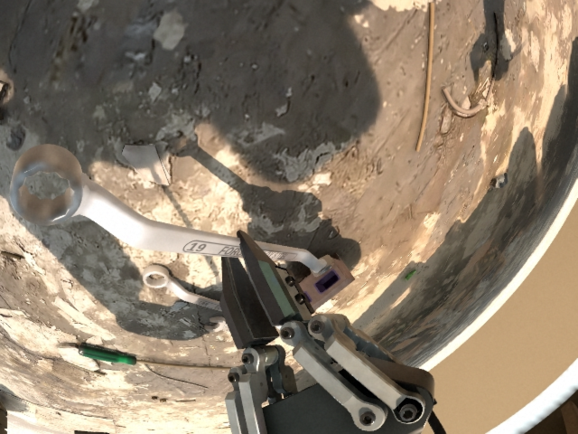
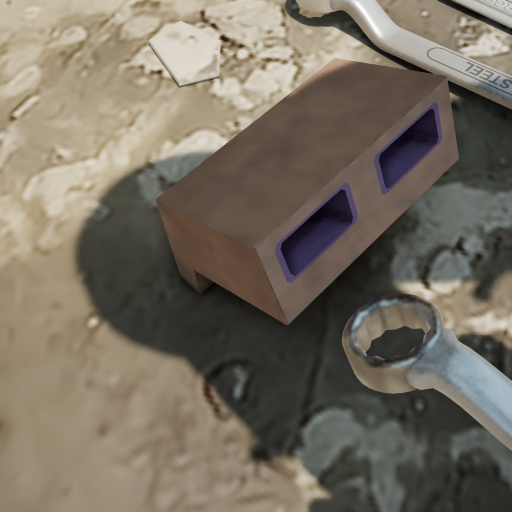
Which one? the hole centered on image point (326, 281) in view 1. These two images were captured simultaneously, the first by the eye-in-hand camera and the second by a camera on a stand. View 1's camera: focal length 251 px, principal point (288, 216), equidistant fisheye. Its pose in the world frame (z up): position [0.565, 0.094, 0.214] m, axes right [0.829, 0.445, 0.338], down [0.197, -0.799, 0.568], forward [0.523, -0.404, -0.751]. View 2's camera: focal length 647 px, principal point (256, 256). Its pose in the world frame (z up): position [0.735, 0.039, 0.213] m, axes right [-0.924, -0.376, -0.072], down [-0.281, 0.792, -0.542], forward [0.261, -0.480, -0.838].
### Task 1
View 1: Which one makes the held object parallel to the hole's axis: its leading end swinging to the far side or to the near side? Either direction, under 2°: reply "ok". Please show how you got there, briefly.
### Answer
If it were straight, the held object would be seen about 19° from end-on
It's seen about 16° from end-on
Its rear end leans 19 - 16 = 3° to the near side, so its leading end points to the far side
So: near side
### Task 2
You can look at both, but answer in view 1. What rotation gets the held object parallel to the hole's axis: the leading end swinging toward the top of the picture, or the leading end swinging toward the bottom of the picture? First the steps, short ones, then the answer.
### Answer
Leading end at (325, 265)
50 mm back along its center line: (310, 265)
If it were straight, that would be at (308, 261)
The difference has a component of 3.5 px toward the bottom of the picture
At about 1.09 px/mm, that's 3.5 / 1.09 = 3.2 mm
Its rear end leans asin(3.2 / 50) = 4° that way, so its leading end points toward the top of the picture
So: down
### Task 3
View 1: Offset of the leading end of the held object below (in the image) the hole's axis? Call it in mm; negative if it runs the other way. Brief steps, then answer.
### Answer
Leading end at (325, 265), hole at (326, 281)
Gap along the axis ≈ 26.6 mm
Pushed straight in, it lands at (332, 267)
Its miss has a component of 15.0 px toward the top of the picture
Scale that way ≈ 0.83 px/mm
Offset = 15.0 / 0.83 = 18.1 mm
So: -18.1
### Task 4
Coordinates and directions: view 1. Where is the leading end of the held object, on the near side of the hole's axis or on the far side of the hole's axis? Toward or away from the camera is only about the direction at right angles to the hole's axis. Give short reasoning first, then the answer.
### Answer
View 1: leading end at (325, 265), hole at (326, 281)
View 2: leading end at (358, 324), hole at (318, 232)
Let g be the gap along the axis, d the offset away from view 1's camera, and s the offset downward in view 1
s ≈ -17.9 mm
In view 1 it looks 2.2 mm out along the axis: 0.31 g + 0.95 d + 0.09 s = 2.2
In view 2 it looks 19.6 mm out along the axis: 0.77 g + 0.63 d - 0.11 s = 19.6
Solving: g = 26.8 mm, d = -4.7 mm
So: near side
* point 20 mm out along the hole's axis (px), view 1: (321, 281)
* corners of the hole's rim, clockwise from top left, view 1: (314, 284), (332, 270), (339, 279), (321, 293)
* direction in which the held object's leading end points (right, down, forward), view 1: [0.41, 0.19, 0.89]
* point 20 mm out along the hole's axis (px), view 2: (370, 254)
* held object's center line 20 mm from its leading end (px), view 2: (418, 352)
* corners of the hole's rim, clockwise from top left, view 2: (278, 245), (344, 186), (354, 221), (292, 279)
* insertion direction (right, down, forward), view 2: [-0.64, -0.33, 0.69]
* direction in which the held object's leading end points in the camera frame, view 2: [-0.63, -0.26, 0.73]
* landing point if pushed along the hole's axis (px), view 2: (290, 288)
